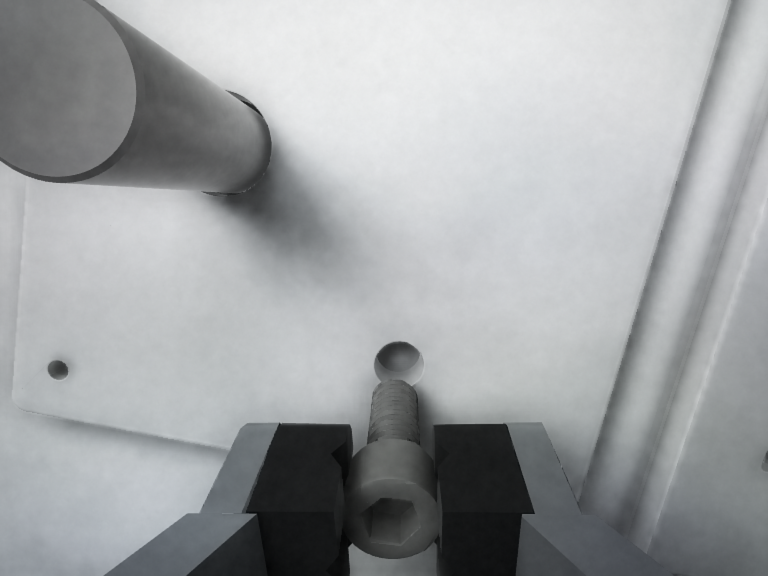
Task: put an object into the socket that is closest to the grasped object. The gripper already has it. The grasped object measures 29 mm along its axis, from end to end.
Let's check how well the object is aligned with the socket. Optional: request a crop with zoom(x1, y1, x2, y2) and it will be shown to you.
zoom(280, 300, 500, 520)
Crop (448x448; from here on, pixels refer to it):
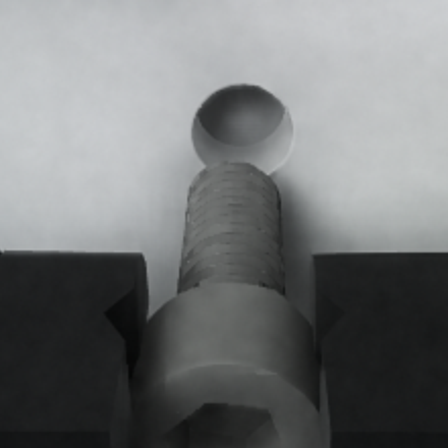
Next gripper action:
Swing the object's back end 2 degrees right and 8 degrees towards the camera, pivoting on its leading end. Shift the object 1 mm right and 5 mm towards the camera. Then push it straight in.
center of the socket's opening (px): [242, 133]
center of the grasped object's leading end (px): [234, 198]
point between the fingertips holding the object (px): [230, 313]
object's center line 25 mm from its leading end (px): [227, 408]
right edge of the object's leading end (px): [281, 197]
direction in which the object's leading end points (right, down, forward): [0.04, -0.32, 0.95]
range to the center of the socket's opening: 8.9 cm
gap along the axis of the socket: 3 mm
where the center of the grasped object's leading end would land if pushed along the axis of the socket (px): [233, 187]
